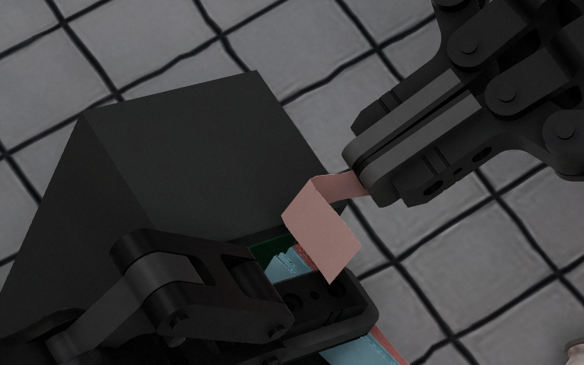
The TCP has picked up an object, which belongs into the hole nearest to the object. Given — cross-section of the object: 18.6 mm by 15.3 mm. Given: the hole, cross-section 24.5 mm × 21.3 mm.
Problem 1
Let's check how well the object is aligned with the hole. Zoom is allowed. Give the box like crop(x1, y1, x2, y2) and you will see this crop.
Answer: crop(180, 135, 410, 365)
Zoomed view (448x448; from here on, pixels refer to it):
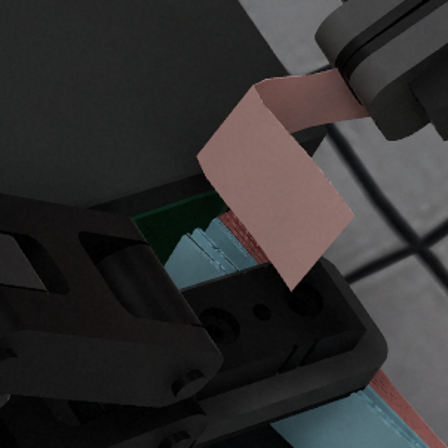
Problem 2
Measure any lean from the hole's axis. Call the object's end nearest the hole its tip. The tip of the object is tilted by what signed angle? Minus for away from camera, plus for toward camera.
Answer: +6.8°
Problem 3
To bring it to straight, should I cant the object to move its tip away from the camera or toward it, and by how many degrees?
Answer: Tip away from the camera, 6.8°
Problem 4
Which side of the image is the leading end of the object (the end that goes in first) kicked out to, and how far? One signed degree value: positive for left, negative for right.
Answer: 8.8°
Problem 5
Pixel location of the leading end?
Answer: [196, 247]
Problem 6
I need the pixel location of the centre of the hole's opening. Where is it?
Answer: [153, 250]
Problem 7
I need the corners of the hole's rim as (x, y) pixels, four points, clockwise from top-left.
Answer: [126, 220], [236, 186], [178, 278], [71, 313]
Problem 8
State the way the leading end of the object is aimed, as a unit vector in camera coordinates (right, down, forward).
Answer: [-0.66, -0.70, 0.27]
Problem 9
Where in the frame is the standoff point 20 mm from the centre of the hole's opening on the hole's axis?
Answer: [221, 353]
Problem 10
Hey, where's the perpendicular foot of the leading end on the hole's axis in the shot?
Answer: [163, 265]
